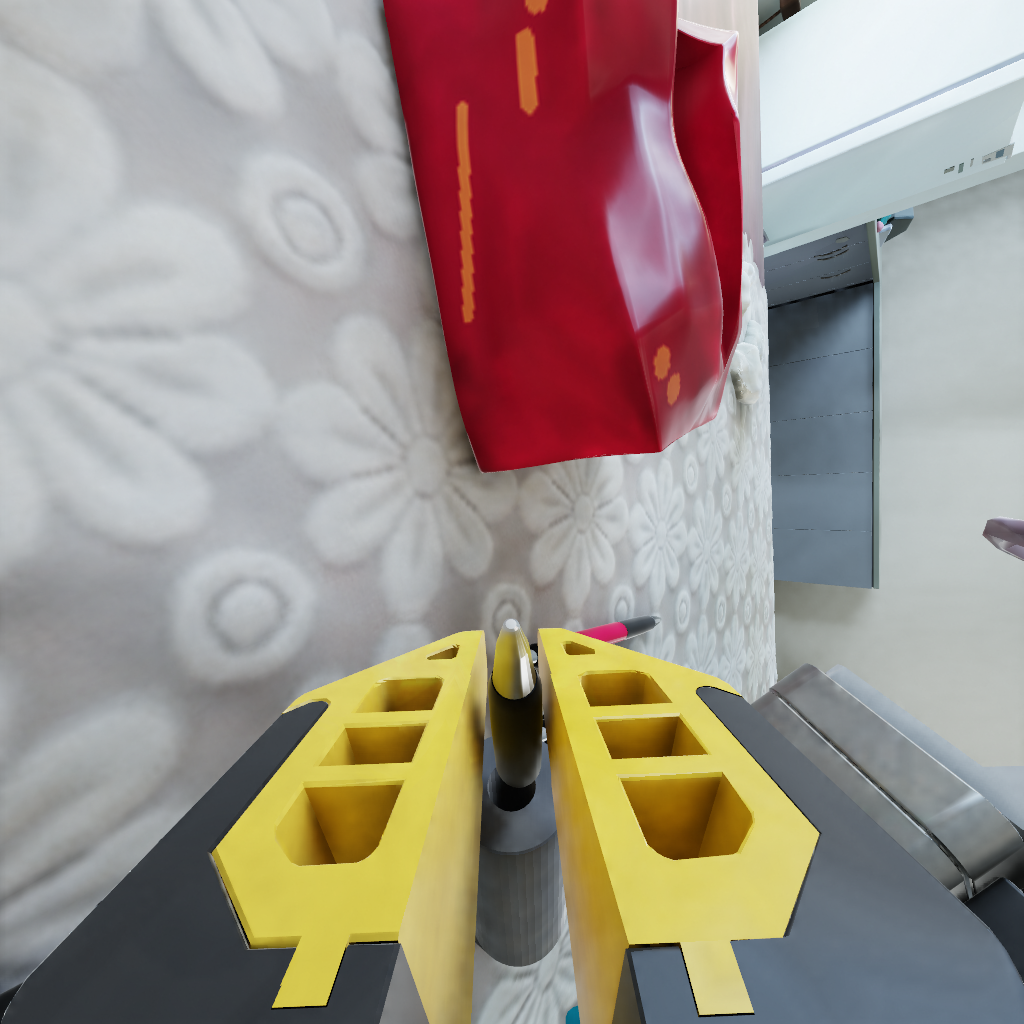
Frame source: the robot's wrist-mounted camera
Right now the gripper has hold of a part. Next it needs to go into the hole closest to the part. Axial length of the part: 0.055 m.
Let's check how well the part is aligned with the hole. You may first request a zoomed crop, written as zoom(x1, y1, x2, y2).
zoom(380, 630, 640, 890)
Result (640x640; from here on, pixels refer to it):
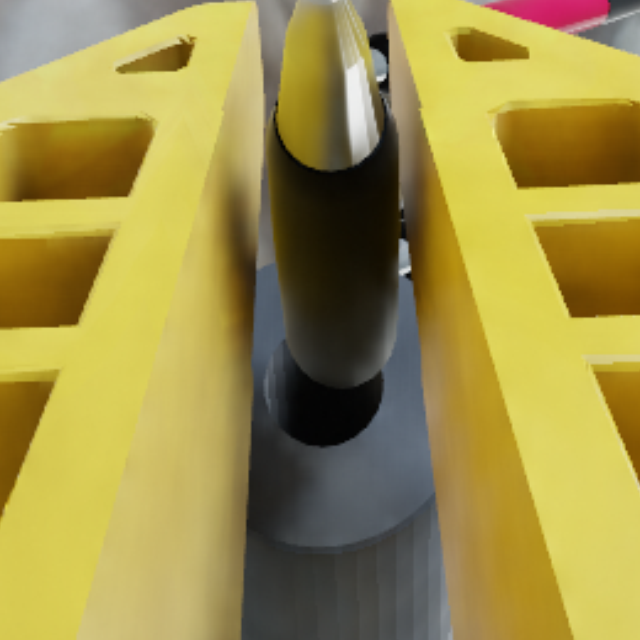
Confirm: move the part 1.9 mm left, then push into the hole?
No. Tilt the part's back end 16° to the far side, pivoting on its leading end. Then make that move, and push it straight in.
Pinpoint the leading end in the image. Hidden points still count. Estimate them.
(339, 323)
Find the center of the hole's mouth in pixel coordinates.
(322, 382)
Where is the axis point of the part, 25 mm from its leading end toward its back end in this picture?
(333, 208)
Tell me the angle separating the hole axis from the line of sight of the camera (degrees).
31°
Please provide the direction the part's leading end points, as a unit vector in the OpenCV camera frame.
[0.03, 0.73, 0.68]
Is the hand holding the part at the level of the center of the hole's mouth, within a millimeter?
No
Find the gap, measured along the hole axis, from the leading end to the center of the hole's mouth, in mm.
9.2 mm
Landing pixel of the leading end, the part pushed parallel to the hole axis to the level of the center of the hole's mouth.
(342, 384)
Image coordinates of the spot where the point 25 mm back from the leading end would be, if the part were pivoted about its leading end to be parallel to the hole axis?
(330, 129)
